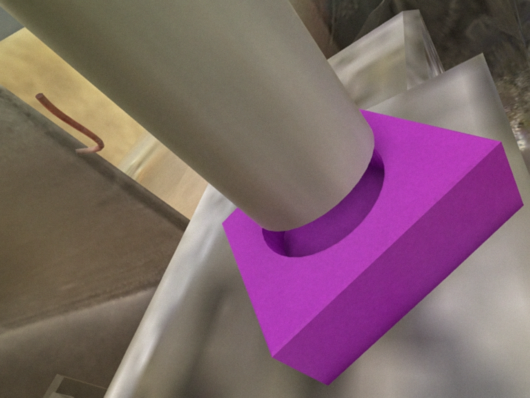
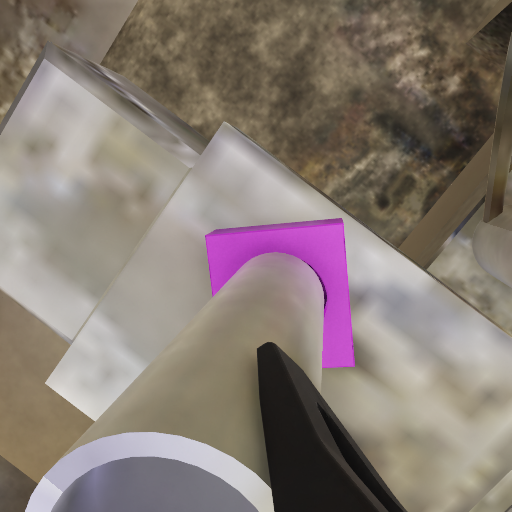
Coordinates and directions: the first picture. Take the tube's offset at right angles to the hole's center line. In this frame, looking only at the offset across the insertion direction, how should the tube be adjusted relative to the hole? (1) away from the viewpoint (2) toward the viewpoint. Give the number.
2

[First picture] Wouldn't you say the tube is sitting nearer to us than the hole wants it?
No

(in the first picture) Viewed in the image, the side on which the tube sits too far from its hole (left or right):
Right
